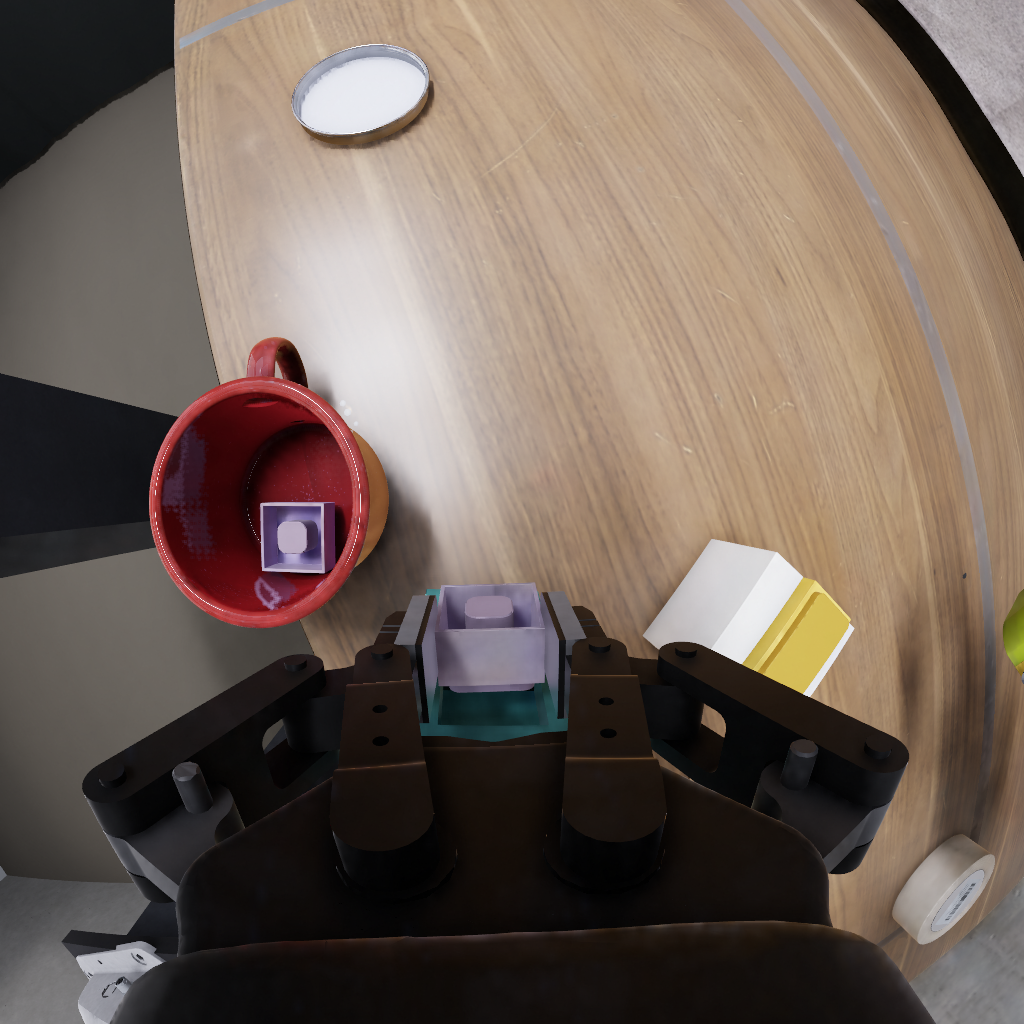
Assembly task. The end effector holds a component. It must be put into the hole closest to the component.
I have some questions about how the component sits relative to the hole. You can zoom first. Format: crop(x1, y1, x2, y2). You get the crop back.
crop(350, 570, 570, 790)
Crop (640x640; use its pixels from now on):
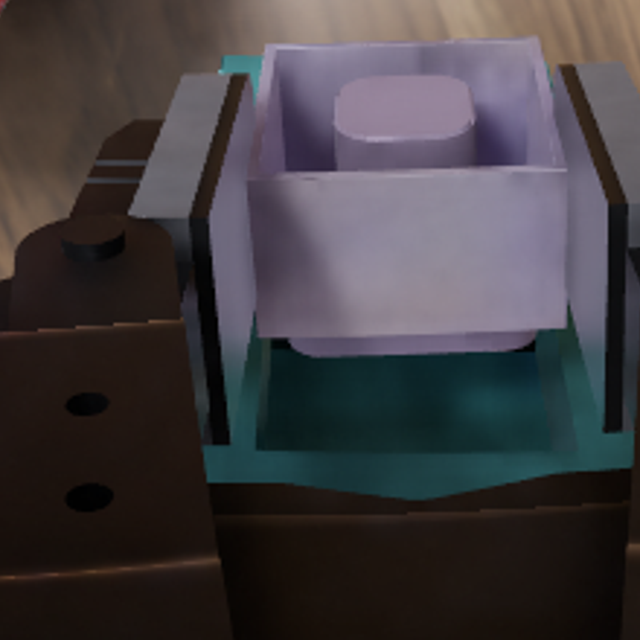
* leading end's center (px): (411, 287)
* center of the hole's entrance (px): (411, 353)
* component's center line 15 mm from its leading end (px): (406, 173)
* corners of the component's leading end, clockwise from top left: (299, 228), (518, 221), (539, 351), (287, 359)
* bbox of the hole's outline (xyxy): [254, 264, 578, 450]
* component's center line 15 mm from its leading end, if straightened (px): (415, 176)
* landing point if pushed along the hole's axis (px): (407, 366)

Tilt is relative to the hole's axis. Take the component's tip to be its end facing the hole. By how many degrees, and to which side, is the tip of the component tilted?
4° to the right

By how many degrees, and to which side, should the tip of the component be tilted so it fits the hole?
4° to the left

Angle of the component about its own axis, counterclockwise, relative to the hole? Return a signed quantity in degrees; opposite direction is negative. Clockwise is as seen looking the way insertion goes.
-1

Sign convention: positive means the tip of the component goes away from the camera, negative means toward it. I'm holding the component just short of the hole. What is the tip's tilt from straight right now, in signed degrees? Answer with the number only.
-2

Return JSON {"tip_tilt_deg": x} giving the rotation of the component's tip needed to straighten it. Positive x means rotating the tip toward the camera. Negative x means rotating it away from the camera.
{"tip_tilt_deg": -2}

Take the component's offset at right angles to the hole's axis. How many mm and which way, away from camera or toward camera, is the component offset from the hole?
3 mm toward the camera.

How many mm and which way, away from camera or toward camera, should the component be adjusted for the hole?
3 mm away from the camera.

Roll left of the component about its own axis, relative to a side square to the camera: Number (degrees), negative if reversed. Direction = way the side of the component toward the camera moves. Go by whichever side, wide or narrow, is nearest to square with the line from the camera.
0
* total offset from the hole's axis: 3 mm
